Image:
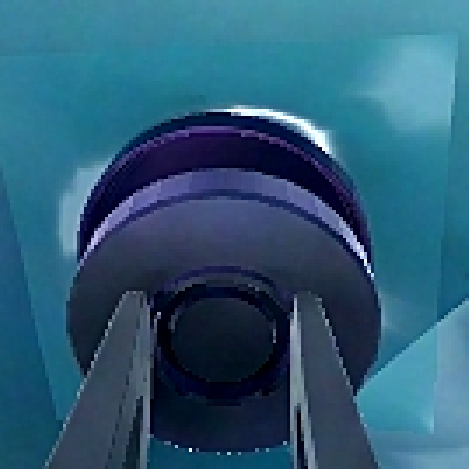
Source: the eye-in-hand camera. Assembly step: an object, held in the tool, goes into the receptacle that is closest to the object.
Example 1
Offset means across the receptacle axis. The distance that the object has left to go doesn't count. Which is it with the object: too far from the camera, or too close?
Too close to the camera, 1.9 mm.

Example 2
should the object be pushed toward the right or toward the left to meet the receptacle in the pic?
toward the left

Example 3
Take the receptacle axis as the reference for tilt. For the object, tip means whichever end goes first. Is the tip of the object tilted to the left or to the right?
The tip is tilted to the left.

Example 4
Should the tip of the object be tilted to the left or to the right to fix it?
The tip should be tilted to the right.

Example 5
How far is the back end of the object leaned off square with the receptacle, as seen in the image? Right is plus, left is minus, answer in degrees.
5°
